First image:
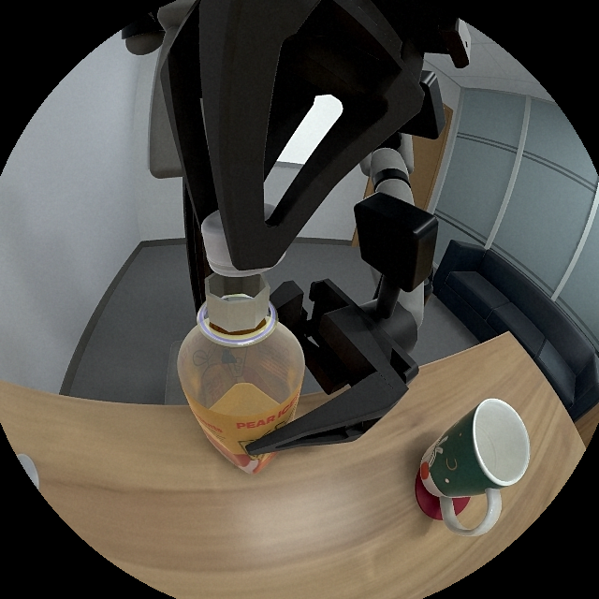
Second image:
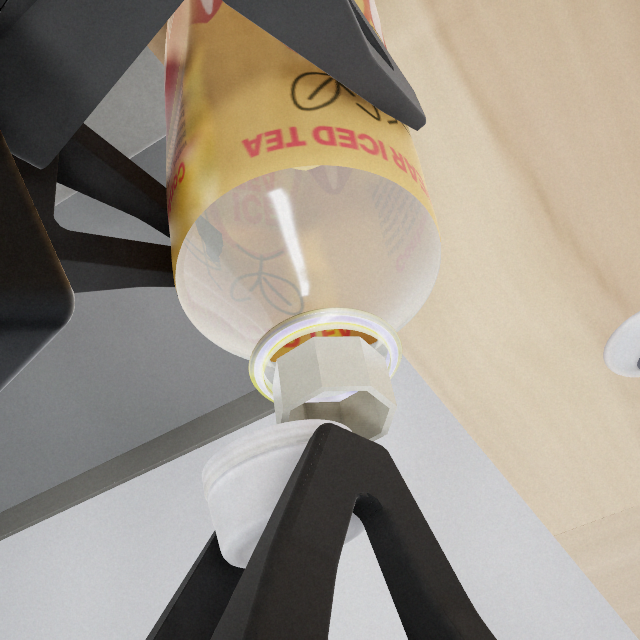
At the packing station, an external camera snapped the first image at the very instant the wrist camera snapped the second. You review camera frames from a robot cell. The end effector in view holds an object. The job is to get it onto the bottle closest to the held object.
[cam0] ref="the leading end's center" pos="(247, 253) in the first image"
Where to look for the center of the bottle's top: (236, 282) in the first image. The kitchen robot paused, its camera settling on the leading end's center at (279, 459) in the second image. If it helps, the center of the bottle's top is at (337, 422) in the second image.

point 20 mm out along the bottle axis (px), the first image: (236, 228)
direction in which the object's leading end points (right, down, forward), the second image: [-0.27, -0.79, 0.54]
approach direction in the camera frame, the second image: [-0.14, -0.72, 0.68]
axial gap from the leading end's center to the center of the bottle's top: 5.8 mm
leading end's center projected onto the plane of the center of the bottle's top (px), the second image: (276, 434)
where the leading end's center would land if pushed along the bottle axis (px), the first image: (246, 266)
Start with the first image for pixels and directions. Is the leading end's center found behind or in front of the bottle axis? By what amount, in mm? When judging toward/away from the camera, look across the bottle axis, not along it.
behind, 11.5 mm
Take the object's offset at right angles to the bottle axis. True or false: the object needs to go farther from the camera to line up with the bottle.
False
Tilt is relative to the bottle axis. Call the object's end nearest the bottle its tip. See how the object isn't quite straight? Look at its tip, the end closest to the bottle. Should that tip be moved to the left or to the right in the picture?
Left
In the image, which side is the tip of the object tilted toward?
Right
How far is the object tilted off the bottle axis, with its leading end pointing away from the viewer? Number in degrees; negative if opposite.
3
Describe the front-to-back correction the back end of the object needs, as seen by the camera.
Leaning away from the camera
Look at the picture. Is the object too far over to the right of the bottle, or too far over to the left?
right
